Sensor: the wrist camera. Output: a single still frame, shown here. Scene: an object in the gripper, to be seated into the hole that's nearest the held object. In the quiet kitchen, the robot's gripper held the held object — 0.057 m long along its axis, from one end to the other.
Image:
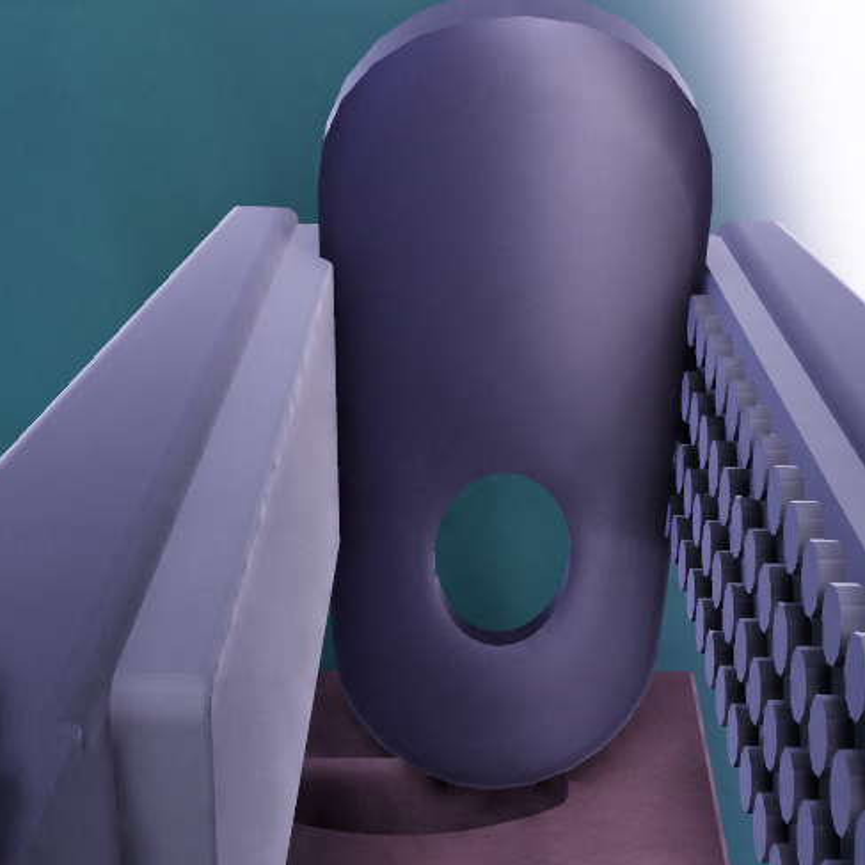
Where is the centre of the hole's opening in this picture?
[401, 795]
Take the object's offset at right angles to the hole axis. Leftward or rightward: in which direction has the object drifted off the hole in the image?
Rightward
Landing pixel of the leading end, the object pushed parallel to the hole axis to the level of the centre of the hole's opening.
[490, 777]
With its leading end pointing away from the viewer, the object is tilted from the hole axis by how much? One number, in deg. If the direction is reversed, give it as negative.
+1
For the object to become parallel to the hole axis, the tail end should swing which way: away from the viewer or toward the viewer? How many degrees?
1° away
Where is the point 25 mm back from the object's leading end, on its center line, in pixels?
[502, 487]
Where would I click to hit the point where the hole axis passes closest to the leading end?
[401, 785]
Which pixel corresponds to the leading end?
[491, 768]
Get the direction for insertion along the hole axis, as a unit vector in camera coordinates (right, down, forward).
[-0.03, 0.84, 0.54]
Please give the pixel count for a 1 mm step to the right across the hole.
13.6
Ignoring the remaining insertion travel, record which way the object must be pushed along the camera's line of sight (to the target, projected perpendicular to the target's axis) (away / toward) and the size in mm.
Toward, 1.9 mm
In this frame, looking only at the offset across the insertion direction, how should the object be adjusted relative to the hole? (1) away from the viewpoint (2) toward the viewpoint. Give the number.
2
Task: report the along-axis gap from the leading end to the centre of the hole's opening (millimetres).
1.0
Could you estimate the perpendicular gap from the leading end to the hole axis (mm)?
6.9
